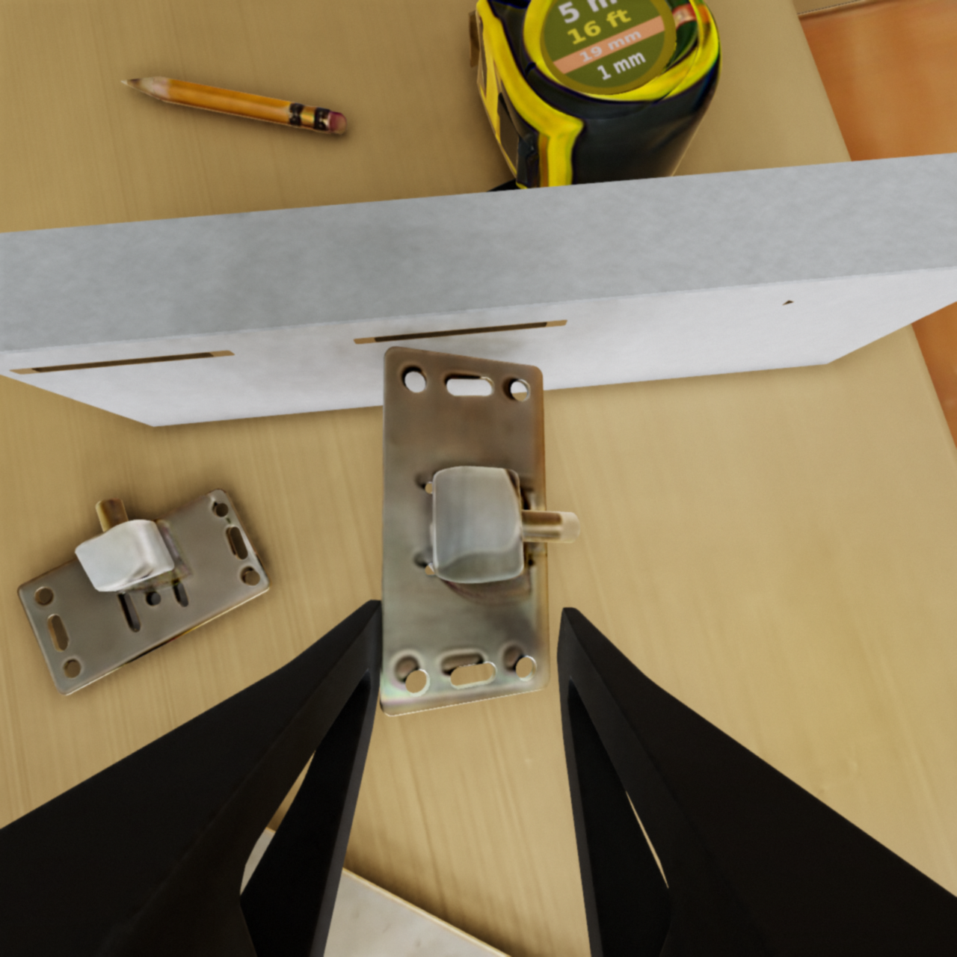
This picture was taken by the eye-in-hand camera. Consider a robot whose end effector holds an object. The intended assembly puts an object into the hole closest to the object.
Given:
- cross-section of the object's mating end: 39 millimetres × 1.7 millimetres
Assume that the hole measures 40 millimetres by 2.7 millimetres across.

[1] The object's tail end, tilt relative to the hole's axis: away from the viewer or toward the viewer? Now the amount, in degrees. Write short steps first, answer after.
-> If it were straight, the object would be seen about 70° from end-on
It's seen about 71° from end-on
Its tail end leans 71 - 70 = 1° away from the viewer, so its leading end points toward the viewer
Final answer: 1° away
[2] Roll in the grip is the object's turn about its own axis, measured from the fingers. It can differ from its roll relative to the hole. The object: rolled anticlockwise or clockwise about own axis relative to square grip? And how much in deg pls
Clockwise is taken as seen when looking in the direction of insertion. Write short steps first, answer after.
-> Across its leading end, its midline runs from (385, 345) to (538, 364)
Square in the fingers, that would run from (385, 356) to (548, 354)
So it's rolled about 23° clockwise
Final answer: 23° clockwise
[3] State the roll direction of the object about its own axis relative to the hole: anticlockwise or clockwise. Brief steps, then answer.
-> Across its leading end, its midline runs from (385, 345) to (538, 364)
Matched to the hole, that would run from (384, 356) to (548, 354)
So it's rolled about 22° clockwise
Final answer: Clockwise
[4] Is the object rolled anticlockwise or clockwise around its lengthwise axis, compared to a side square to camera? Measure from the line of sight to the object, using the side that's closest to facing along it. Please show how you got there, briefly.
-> Across its leading end, its midline runs from (385, 345) to (538, 364)
Square to the camera, that would run from (384, 356) to (548, 354)
So it's rolled about 22° clockwise
Final answer: Clockwise
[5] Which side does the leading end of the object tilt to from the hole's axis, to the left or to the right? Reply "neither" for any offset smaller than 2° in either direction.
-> Right
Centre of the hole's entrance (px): (460, 332)
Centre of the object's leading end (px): (466, 355)
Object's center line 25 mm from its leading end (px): (468, 463)
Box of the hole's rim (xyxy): [373, 321, 547, 342]
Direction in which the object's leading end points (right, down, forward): [-0.01, -1.00, 0.09]
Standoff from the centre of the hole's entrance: 5.7 mm
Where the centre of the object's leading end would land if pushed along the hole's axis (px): (464, 331)
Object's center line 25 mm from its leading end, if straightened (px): (477, 462)
